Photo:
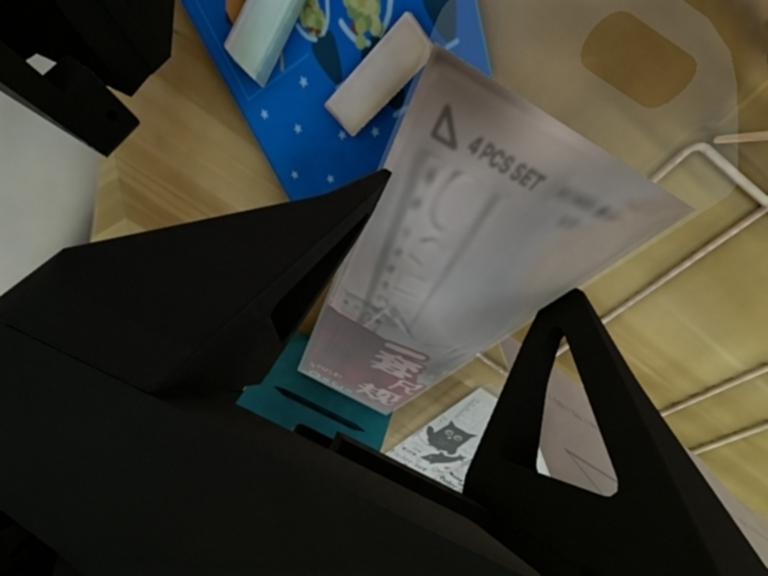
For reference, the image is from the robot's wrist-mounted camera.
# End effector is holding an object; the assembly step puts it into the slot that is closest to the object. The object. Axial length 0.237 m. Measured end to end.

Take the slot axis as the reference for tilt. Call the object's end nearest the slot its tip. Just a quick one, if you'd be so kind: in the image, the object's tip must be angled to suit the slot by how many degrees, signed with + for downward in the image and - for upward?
-5°
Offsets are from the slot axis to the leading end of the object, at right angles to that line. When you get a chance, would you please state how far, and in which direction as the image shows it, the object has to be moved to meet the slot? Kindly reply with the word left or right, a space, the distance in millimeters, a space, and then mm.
left 16 mm
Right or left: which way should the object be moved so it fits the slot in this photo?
left
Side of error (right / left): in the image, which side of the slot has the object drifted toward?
Right
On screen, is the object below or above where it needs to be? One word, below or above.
above
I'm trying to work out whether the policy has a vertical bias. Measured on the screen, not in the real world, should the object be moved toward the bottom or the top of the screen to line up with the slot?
Bottom
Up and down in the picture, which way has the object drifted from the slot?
Up
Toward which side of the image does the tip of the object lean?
Left
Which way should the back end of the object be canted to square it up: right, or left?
It should be canted left.
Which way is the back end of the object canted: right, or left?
It's canted right.
